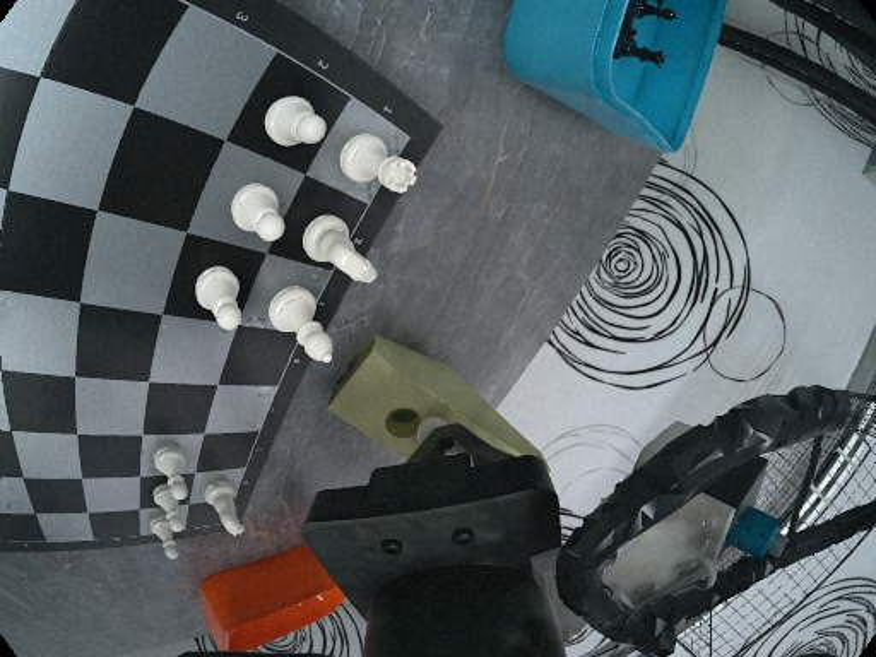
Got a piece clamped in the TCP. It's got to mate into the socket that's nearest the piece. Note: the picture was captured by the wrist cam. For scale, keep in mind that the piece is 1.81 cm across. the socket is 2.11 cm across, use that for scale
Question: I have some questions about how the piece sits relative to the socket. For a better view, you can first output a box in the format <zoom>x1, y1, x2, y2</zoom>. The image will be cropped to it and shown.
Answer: <zoom>380, 350, 560, 530</zoom>
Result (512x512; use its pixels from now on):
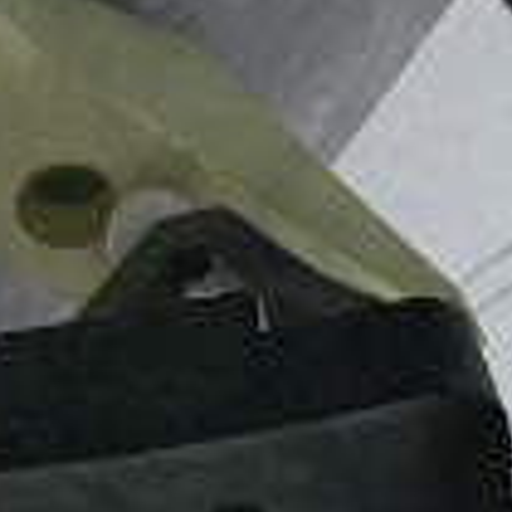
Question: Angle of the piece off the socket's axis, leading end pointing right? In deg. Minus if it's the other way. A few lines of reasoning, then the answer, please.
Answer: Leading end at (144, 228)
20 mm back along its center line: (197, 266)
If it were straight, that would be at (151, 289)
The difference has a component of 47.1 px right
At about 5.47 px/mm, that's 47.1 / 5.47 = 8.6 mm
Its rear end leans asin(8.6 / 20) = 25° that way, so its leading end points left
Answer: -25
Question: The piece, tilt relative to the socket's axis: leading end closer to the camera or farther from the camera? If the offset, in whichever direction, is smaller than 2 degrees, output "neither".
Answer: Farther
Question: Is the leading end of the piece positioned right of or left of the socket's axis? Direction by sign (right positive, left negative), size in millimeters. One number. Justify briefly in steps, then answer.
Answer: Leading end at (144, 228), socket at (67, 207)
Gap along the axis ≈ 6.4 mm
Pushed straight in, it lands at (142, 210)
Its miss has a component of 75.2 px right
Scale that way ≈ 4.92 px/mm
Offset = 75.2 / 4.92 = 15.3 mm
Answer: 15.3
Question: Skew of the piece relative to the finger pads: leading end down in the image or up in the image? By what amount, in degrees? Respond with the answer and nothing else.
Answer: 1 degree down
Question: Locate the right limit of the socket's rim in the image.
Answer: (119, 205)
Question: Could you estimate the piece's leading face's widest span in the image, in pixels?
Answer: 89
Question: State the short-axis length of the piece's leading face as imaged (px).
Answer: 72
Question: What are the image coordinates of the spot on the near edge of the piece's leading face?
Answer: (140, 188)
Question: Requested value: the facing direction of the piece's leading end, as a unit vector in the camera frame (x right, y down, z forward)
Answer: [-0.50, -0.12, 0.86]
